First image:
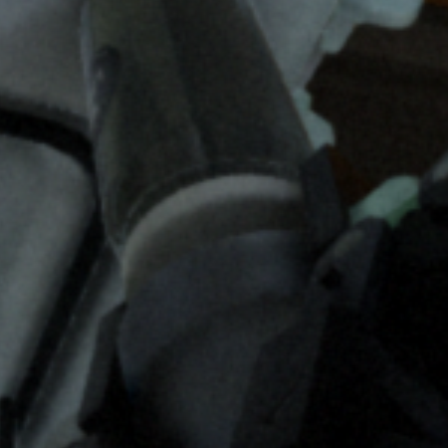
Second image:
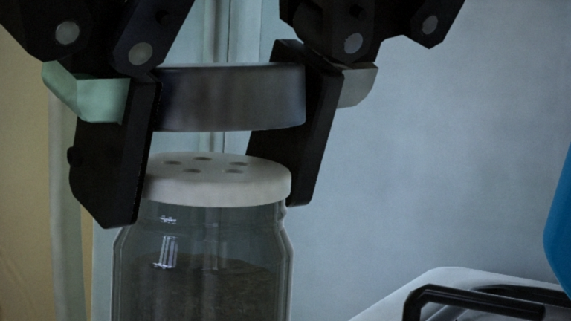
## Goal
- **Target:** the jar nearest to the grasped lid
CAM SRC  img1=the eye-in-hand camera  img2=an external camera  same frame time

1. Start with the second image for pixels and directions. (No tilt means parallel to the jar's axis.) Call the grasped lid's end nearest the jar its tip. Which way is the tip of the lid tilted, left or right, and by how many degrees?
Right, 4 degrees
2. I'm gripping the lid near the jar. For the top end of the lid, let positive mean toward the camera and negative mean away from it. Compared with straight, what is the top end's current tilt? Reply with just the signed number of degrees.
-5
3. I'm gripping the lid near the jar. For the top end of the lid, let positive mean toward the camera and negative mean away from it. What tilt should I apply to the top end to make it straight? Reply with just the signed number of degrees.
5
